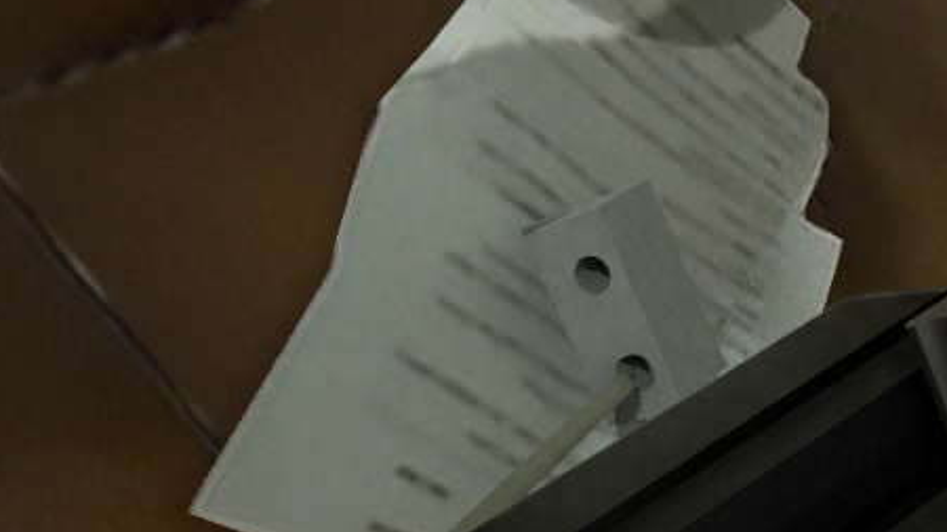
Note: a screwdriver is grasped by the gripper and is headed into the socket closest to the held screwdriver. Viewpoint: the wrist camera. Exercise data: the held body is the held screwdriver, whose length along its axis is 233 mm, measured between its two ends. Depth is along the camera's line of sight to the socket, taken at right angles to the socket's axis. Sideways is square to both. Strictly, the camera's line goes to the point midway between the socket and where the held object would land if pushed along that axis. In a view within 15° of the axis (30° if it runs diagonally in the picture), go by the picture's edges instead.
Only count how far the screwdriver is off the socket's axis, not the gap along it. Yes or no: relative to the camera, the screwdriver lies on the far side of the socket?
No

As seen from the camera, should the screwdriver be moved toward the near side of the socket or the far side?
far

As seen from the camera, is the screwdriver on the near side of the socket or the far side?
near
